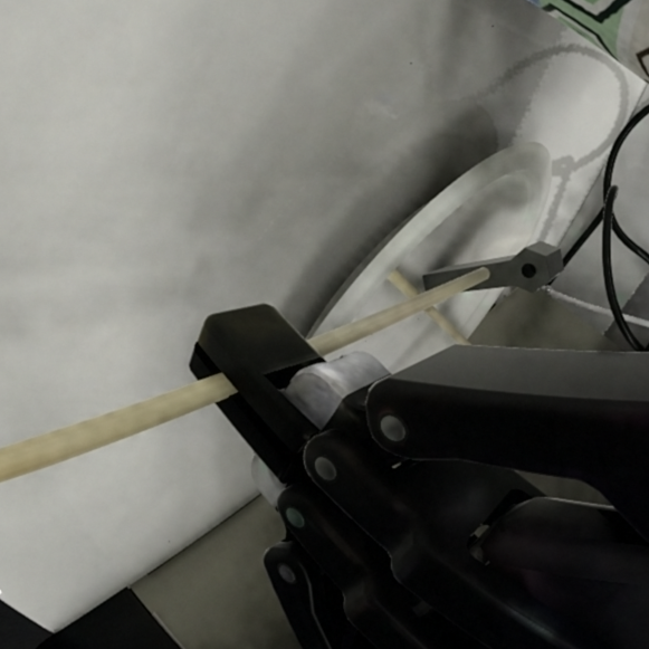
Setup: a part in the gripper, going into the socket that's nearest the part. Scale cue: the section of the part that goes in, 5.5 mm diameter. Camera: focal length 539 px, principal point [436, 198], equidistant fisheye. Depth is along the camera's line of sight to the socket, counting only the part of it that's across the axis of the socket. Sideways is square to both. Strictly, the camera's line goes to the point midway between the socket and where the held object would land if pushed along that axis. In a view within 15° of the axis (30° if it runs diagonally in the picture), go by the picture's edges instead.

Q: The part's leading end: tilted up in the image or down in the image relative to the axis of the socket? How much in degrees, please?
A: 0 degrees
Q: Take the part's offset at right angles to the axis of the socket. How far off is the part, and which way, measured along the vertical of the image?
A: 8 mm toward the top
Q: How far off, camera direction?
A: 9 mm too far from the camera.
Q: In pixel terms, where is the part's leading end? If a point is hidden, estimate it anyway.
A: [484, 273]
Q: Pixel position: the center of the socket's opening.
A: [528, 270]
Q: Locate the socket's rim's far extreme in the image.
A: [522, 273]
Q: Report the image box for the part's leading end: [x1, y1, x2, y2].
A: [478, 267, 490, 279]
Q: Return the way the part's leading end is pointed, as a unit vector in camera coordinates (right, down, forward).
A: [0.46, -0.05, 0.89]
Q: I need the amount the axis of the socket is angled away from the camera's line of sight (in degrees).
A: 20 degrees
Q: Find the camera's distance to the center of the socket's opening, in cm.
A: 26.0 cm
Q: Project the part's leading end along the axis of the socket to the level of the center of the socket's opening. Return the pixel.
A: [506, 263]
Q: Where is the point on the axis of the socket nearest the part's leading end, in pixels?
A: [509, 281]
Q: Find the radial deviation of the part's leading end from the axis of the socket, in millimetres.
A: 12 mm
